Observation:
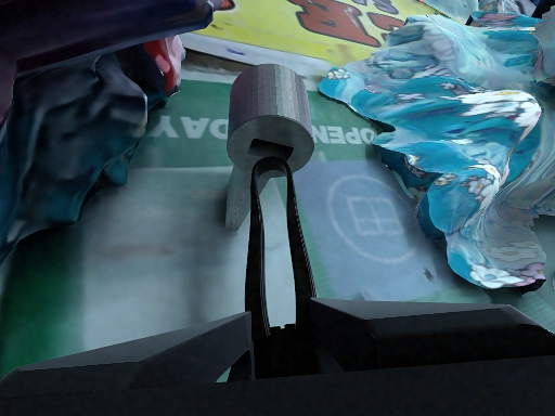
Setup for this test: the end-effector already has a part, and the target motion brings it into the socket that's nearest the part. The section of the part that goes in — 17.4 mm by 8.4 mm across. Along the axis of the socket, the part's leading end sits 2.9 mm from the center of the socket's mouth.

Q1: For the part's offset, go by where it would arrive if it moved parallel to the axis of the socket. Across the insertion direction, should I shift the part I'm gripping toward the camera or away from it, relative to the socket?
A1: I should shift it toward the camera.

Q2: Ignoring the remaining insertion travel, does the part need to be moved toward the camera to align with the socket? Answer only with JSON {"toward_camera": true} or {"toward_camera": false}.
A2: {"toward_camera": true}

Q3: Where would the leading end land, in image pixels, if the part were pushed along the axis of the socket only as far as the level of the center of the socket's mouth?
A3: [270, 157]

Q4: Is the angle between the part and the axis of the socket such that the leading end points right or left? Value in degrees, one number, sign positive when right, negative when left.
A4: -2

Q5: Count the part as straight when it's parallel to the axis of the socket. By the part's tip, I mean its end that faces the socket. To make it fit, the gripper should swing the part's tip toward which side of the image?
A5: Right

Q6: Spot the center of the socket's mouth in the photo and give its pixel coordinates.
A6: [270, 150]

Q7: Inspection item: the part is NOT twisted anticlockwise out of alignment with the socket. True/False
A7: False

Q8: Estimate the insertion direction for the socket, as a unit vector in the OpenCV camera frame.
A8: [-0.04, -0.83, 0.56]

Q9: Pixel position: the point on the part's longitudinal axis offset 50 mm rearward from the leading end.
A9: [278, 270]

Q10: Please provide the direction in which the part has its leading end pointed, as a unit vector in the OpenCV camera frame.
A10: [-0.07, -0.85, 0.53]

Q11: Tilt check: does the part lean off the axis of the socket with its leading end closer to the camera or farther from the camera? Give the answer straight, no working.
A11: closer

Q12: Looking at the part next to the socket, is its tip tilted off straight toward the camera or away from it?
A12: Its tip is tilted off toward the camera.

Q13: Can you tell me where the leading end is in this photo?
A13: [270, 162]
